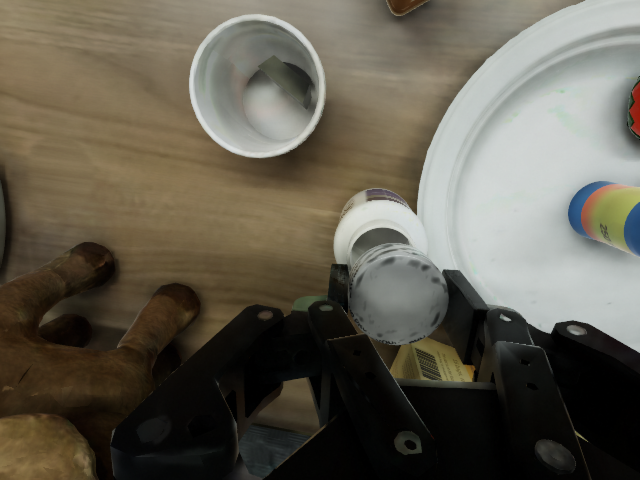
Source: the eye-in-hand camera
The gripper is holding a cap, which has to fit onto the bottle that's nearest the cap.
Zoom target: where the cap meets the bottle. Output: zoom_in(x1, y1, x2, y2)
zoom_in(270, 210, 450, 390)
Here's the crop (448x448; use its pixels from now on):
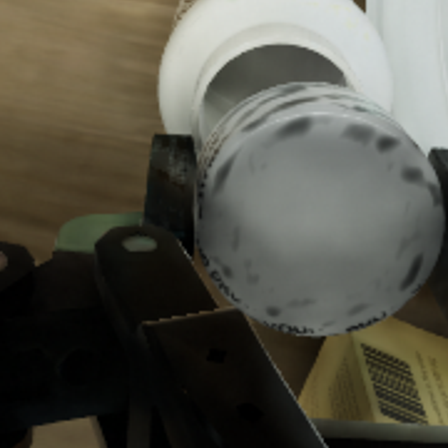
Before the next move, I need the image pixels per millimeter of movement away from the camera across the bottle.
5.5
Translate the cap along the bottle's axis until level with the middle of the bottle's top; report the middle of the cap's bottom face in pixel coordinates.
(303, 177)
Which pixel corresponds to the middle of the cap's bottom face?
(305, 187)
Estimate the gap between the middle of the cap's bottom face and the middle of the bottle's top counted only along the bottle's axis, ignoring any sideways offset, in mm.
5.4
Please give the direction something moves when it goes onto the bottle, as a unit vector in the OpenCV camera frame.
[0.10, -0.23, 0.97]
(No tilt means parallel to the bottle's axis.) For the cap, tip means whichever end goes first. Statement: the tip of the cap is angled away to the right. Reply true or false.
false
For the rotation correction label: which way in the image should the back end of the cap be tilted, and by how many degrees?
Left, 3°
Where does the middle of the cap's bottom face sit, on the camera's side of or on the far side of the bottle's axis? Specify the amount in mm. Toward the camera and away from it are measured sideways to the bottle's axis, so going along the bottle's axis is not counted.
10.7 mm to the far side
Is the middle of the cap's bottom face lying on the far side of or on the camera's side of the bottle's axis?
Far side
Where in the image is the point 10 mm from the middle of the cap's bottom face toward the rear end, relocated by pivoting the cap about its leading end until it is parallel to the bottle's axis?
(310, 208)
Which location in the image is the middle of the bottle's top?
(279, 122)
